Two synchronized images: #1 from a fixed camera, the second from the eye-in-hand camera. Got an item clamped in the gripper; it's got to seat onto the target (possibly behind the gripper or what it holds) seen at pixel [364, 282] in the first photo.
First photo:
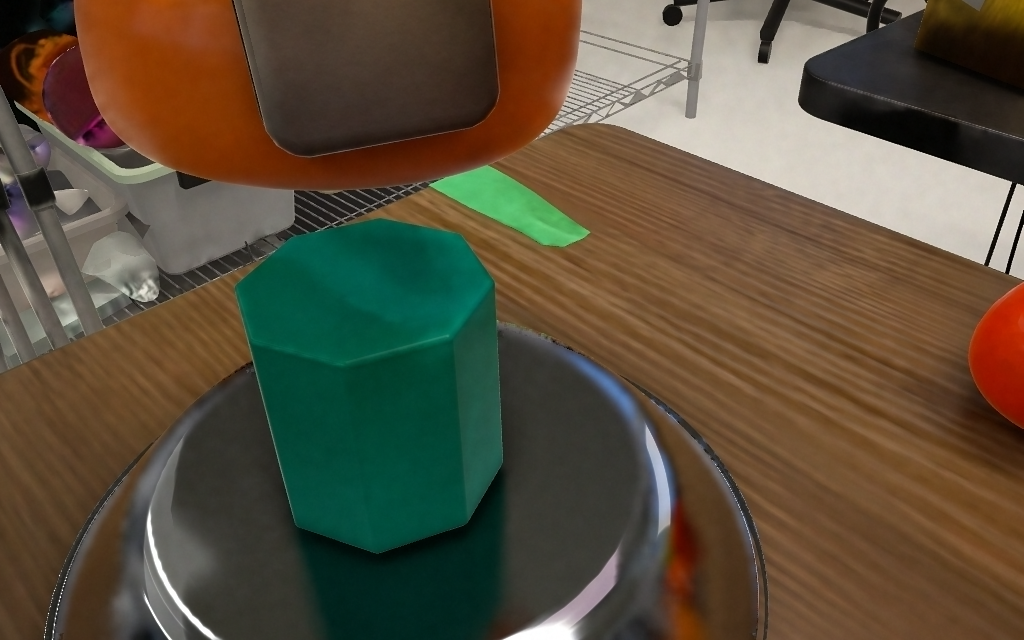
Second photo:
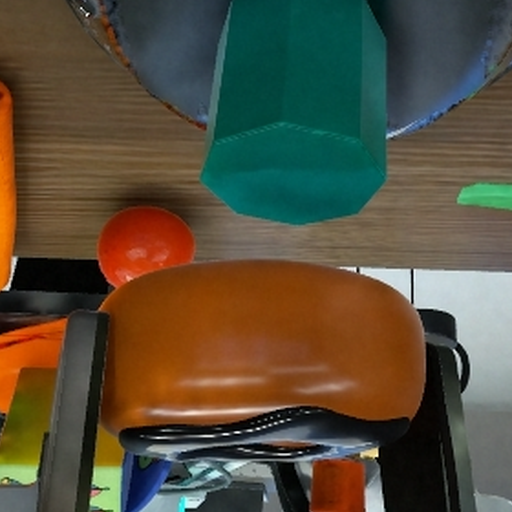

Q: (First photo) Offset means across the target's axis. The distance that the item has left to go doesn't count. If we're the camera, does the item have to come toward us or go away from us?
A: away from us
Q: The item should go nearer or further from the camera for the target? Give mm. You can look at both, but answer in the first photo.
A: Further, 4.3 mm.
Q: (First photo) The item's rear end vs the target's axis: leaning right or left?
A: right
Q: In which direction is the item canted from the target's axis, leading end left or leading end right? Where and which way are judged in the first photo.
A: left
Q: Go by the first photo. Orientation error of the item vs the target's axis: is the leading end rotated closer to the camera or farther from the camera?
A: closer
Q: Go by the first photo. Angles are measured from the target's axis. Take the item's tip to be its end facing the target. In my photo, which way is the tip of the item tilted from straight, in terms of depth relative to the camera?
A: Toward the camera
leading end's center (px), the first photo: [350, 118]
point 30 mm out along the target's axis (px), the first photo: [336, 95]
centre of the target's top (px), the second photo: [290, 181]
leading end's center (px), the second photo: [258, 302]
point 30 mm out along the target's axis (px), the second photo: [280, 313]
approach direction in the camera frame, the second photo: [0.08, -0.90, 0.43]
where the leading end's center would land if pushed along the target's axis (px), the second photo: [269, 179]
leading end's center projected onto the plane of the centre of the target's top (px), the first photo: [375, 296]
